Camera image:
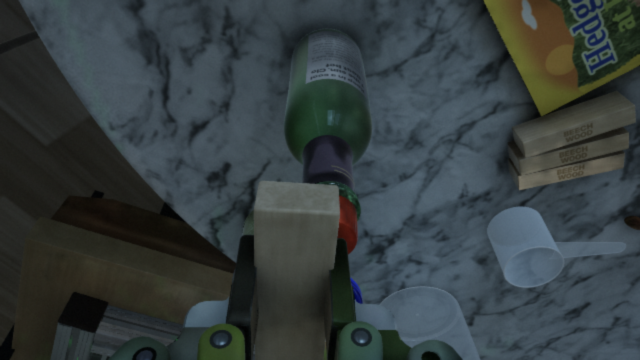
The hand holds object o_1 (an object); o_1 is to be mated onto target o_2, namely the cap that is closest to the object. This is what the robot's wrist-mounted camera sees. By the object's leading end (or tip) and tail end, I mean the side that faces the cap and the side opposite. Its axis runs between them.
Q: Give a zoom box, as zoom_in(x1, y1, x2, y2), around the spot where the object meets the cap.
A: zoom_in(200, 130, 420, 350)
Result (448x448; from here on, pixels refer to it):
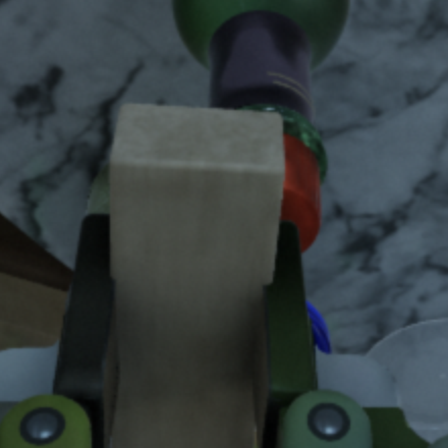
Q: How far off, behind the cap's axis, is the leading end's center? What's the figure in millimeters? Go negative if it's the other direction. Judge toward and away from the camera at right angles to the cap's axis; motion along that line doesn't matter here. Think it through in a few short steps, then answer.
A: Leading end at [192, 280], cap at [263, 226]
Gap along the axis ≈ 22.2 mm
Pushed straight on, it lands at [197, 195]
Its miss has a component of 29.6 px toward the viewer
Scale that way ≈ 3.77 px/mm
Offset = 29.6 / 3.77 = 7.9 mm
Answer: -7.9
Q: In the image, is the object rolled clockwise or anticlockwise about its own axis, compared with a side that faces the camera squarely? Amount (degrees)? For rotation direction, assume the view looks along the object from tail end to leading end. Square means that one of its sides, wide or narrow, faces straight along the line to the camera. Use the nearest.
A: 1° clockwise
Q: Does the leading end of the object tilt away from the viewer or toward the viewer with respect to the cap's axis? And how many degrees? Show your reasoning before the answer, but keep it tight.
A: If it were straight, the object would be seen about 47° from end-on
It's seen about 44° from end-on
Its tail end leans 47 - 44 = 3° toward the viewer, so its leading end points away from the viewer
Answer: 3° away
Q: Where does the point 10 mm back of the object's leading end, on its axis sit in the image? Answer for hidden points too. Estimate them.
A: [190, 323]
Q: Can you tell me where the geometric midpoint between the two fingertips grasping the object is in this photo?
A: [191, 253]
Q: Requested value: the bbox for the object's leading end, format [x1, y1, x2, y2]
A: [120, 100, 282, 422]
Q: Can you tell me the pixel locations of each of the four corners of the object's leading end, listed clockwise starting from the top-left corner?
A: [120, 100], [282, 107], [248, 422], [120, 418]
